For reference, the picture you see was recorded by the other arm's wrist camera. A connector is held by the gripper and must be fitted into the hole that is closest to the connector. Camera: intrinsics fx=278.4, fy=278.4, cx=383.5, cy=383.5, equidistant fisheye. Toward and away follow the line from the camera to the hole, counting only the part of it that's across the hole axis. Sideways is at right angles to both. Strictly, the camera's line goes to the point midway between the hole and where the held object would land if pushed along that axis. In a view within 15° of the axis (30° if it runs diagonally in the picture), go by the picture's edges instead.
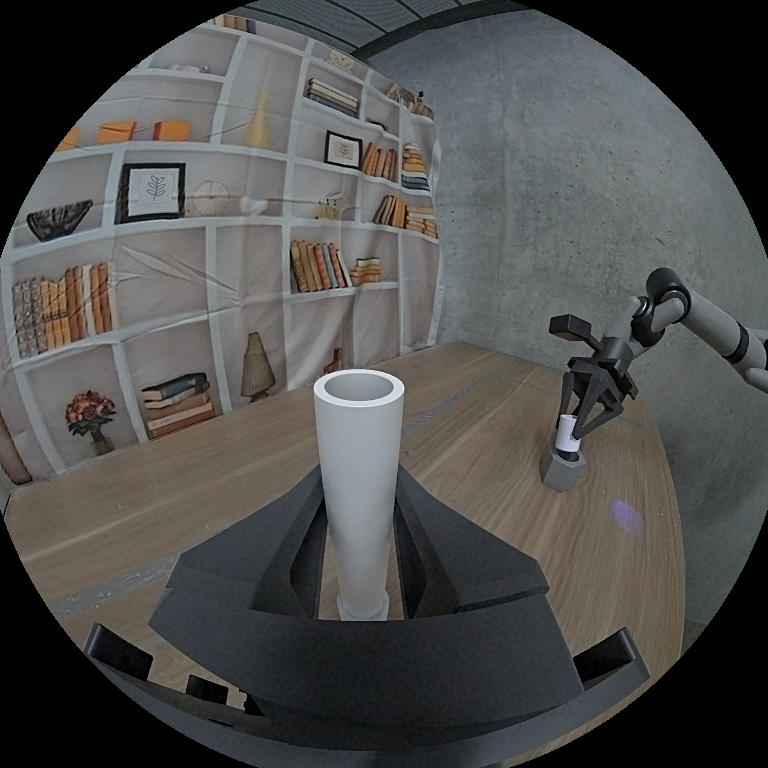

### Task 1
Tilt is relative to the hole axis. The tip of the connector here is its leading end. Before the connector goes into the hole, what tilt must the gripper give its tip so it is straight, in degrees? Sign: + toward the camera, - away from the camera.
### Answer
-14°

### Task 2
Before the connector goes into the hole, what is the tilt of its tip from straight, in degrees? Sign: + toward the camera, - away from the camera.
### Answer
+14°

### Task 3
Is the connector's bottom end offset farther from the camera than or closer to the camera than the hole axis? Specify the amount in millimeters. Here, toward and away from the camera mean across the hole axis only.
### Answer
Unclear from this view: probably between 10 mm closer and 2 mm farther. I'd look again from closer, or from another side.

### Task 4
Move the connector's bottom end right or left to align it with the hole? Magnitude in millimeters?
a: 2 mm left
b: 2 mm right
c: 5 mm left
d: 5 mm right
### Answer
d

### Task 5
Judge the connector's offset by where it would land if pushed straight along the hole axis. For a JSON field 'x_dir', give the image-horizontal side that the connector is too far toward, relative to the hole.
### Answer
left

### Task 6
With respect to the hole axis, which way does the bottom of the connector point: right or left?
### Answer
right
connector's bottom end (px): [566, 448]
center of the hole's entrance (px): [567, 454]
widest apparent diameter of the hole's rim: 24 px
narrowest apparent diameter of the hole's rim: 13 px
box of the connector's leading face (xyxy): [555, 444, 578, 452]
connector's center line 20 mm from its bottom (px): [569, 433]
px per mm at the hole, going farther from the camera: 0.4
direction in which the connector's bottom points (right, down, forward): [-0.07, 0.99, 0.10]
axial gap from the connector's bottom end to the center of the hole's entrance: 11 mm
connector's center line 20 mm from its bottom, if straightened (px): [571, 435]
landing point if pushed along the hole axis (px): [563, 455]
